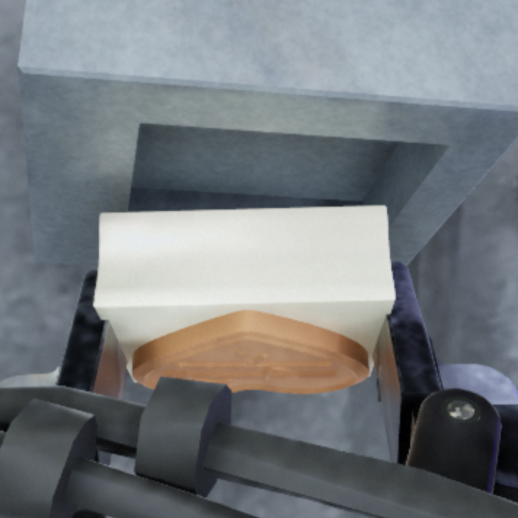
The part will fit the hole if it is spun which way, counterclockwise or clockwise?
clockwise

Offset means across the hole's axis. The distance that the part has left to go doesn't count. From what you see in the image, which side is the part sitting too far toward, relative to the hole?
The left

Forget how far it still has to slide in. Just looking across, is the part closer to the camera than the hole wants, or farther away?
farther away

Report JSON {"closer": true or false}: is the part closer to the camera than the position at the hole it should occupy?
{"closer": false}

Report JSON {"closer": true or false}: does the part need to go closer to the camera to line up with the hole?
{"closer": true}
